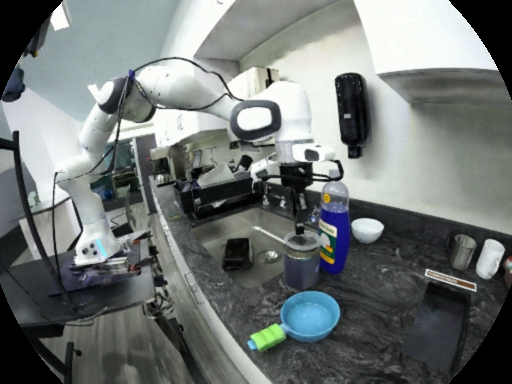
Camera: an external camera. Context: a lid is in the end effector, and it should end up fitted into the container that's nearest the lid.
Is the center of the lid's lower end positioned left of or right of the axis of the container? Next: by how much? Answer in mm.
Hard to tell from this view: somewhere between 3 mm left and 7 mm right. I'd look again from closer, or from another side.
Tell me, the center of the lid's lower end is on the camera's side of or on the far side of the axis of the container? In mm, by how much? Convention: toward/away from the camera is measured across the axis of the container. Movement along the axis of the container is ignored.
Can't tell exactly from this view: probably between 3 mm to the camera's side and 16 mm to the far side. I'd look again from closer, or from another side.
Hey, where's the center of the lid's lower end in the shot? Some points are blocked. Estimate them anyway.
[302, 244]
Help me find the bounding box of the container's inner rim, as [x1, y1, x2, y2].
[284, 238, 319, 257]
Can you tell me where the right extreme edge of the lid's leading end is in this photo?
[318, 245]
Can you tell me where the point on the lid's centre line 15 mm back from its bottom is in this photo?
[302, 239]
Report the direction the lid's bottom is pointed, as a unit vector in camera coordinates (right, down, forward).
[0.05, 0.97, 0.24]
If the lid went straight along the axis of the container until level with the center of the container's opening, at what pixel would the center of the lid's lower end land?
[302, 246]
